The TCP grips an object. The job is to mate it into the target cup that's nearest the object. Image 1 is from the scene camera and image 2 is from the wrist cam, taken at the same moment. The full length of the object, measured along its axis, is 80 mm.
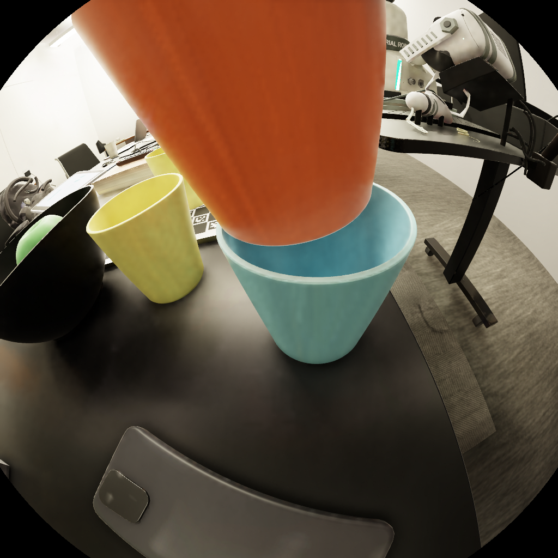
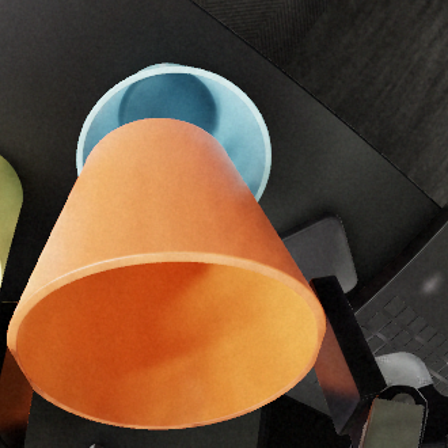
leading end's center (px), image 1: x=292, y=192
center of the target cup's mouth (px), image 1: x=316, y=207
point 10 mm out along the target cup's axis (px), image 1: x=315, y=184
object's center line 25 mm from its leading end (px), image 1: x=275, y=130
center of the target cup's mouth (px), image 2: x=175, y=164
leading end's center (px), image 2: x=158, y=184
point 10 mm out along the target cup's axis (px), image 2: x=177, y=174
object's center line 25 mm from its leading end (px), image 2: x=160, y=225
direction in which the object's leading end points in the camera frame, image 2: [-0.07, -0.44, 0.90]
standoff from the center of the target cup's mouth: 6.8 mm
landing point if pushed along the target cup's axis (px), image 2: x=157, y=177
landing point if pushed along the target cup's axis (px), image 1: x=293, y=207

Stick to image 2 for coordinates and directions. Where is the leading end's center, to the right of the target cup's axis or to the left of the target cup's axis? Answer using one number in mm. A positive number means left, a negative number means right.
7.4

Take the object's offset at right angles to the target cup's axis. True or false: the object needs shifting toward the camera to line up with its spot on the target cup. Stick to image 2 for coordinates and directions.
True

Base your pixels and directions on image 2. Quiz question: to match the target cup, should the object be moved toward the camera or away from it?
Toward it

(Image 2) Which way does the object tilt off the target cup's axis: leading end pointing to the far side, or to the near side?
near side
